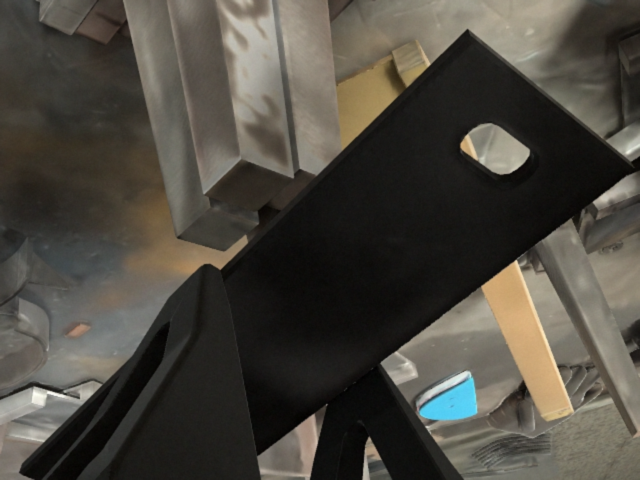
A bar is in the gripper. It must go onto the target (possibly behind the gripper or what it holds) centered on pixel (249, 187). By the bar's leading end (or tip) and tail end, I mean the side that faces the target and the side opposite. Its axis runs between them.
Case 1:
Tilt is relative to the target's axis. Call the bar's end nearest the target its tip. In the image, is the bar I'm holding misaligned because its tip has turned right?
Yes
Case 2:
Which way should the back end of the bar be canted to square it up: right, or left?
It should be canted right.
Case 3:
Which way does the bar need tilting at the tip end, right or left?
Left
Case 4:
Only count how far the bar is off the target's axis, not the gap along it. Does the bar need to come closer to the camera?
Yes.
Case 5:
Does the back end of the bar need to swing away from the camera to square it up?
Yes
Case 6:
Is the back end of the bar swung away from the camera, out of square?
No
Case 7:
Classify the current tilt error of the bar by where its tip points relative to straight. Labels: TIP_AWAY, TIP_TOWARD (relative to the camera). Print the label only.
TIP_AWAY
